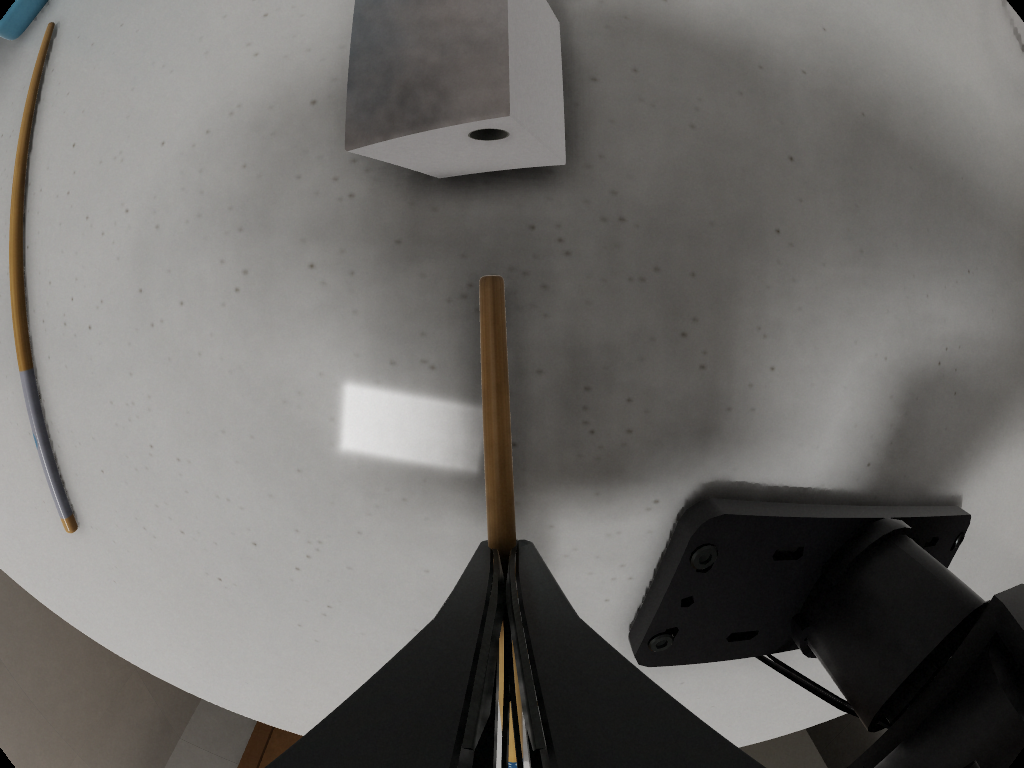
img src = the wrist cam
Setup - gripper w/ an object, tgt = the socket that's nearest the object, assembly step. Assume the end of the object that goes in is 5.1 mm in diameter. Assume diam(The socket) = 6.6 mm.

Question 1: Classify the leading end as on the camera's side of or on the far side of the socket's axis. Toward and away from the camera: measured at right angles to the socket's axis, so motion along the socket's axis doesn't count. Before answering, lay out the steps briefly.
Leading end at [491, 275], socket at [488, 134]
Gap along the axis ≈ 25.3 mm
Pushed straight in, it lands at [488, 131]
Its miss has a component of 3.6 px towards the camera
Scale that way ≈ 1.73 px/mm
Offset = 3.6 / 1.73 = 2.1 mm
=> camera's side

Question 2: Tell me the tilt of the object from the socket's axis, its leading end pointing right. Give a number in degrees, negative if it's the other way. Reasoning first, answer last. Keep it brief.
Leading end at [491, 275]
50 mm back along its center line: [501, 526]
If it were straight, that would be at [499, 532]
The difference has a component of 1.9 px right
At about 4.89 px/mm, that's 1.9 / 4.89 = 0.4 mm
Its tail end leans asin(0.4 / 50) = 0° that way
=> 0

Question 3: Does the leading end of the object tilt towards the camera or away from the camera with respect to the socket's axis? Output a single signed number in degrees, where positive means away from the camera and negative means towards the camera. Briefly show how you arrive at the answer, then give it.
If it were straight, the object would be seen about 91° from end-on
It's seen about 93° from end-on
Its tail end leans 93 - 91 = 2° away from the camera, so its leading end points towards the camera
=> -2

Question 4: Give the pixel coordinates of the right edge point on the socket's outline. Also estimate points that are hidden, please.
[507, 134]

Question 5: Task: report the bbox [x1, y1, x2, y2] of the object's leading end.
[478, 274, 503, 276]

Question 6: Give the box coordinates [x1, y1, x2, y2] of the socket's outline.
[469, 129, 507, 140]

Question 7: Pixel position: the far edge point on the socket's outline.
[488, 140]

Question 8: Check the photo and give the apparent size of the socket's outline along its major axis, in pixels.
38 px

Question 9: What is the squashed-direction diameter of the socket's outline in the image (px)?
11 px

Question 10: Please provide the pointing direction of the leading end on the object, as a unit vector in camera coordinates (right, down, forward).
[-0.02, -0.95, -0.30]

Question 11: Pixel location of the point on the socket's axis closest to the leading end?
[491, 275]
